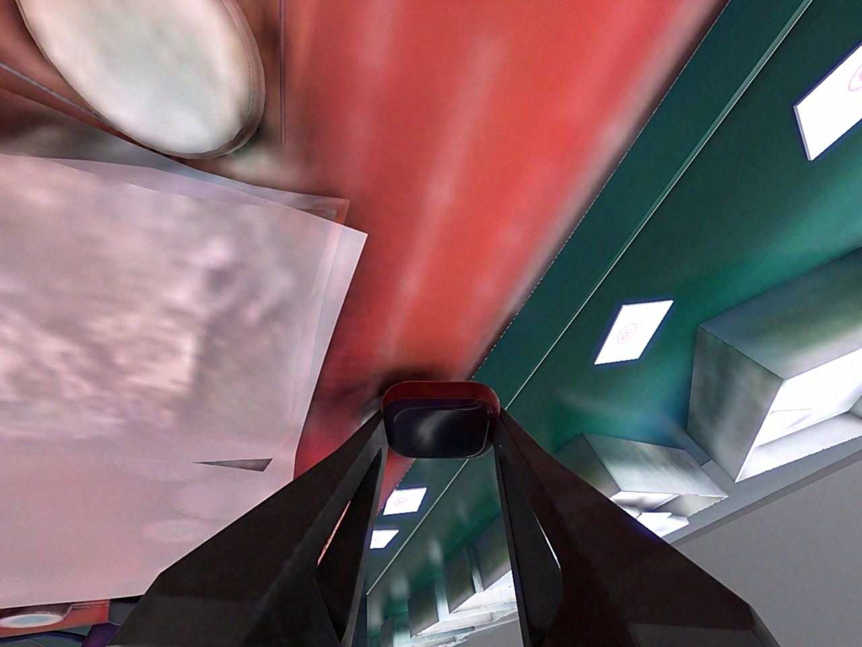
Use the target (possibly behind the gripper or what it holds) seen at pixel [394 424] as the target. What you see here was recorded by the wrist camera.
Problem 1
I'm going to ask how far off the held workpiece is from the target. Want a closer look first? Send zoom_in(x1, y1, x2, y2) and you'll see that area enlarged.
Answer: zoom_in(300, 250, 590, 540)
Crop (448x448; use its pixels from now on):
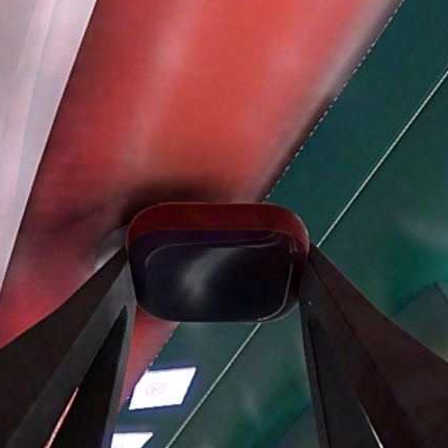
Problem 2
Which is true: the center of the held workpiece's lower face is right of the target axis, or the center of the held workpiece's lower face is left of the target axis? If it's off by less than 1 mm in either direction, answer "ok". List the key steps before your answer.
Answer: Leading end at (216, 245), target at (145, 269)
Gap along the axis ≈ 7.4 mm
Pushed straight on, it lands at (211, 223)
Its miss has a component of 71.7 px right
Scale that way ≈ 3.5 px/mm
Offset = 71.7 / 3.5 = 20.5 mm
Final answer: right
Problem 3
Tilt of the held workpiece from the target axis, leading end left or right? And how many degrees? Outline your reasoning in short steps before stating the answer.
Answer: Leading end at (216, 245)
10 mm back along its center line: (216, 279)
If it were straight, that would be at (224, 279)
The difference has a component of 8.0 px left
At about 4.05 px/mm, that's 8.0 / 4.05 = 2.0 mm
Its back end leans asin(2.0 / 10) = 12° that way, so its leading end points right
Final answer: right, 12 degrees
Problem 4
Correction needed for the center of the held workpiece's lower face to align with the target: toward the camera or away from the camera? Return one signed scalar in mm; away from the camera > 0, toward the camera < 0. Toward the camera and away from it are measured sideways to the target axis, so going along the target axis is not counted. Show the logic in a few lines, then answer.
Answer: Leading end at (216, 245), target at (145, 269)
Gap along the axis ≈ 7.4 mm
Pushed straight on, it lands at (211, 223)
Its miss has a component of 33.0 px toward the camera
Scale that way ≈ 2.14 px/mm
Offset = 33.0 / 2.14 = 15.4 mm
Final answer: 15.4
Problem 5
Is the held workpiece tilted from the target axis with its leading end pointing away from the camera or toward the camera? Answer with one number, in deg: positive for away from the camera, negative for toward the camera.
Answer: 2
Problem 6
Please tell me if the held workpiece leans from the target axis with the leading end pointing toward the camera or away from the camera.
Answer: away
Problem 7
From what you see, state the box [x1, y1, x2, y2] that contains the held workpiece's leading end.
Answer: [134, 197, 299, 286]
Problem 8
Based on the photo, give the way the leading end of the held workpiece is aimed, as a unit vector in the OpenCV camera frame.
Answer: [0.02, -0.58, 0.81]
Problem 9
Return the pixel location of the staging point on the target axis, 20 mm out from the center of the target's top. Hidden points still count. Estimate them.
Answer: (151, 337)
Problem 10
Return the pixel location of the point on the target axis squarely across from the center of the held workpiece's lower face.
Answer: (147, 292)
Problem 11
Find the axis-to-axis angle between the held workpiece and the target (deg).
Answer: 11 degrees
